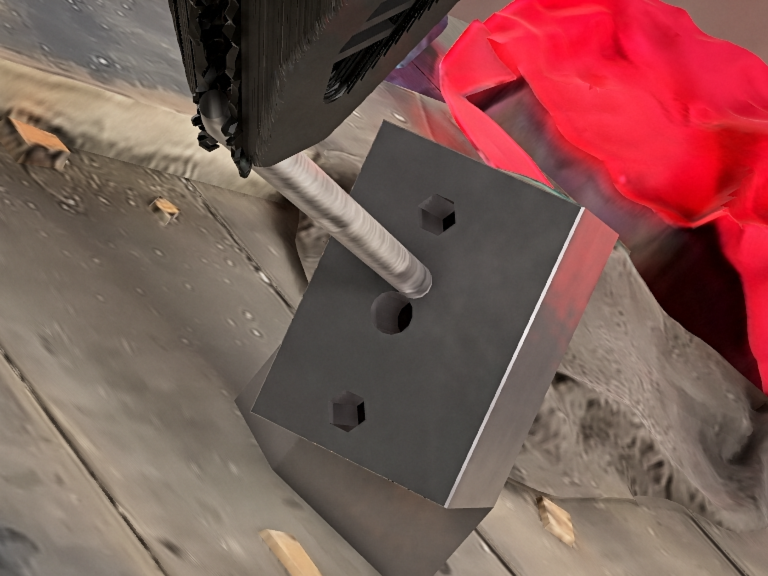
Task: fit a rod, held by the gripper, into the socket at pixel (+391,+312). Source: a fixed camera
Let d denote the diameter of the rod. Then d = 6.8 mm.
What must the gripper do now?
Swing the rod's rear end 2 degrees to the left and 5 degrees toward the bottom of the picture, pivoting on its leading end. Move the rod 0.50 cm to the left and 0.57 cm toward the bottom of the picture. Then push it straight in.

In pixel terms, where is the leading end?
(414, 280)

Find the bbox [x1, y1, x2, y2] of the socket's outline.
[370, 291, 412, 334]

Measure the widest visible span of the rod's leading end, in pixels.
36 px

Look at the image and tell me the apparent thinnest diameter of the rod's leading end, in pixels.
34 px

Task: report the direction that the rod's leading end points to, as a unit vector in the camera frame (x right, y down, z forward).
[0.21, 0.17, 0.96]

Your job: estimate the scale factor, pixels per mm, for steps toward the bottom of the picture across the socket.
5.3

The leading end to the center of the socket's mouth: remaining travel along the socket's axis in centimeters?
0.21 cm

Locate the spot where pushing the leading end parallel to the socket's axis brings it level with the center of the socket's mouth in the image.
(416, 281)
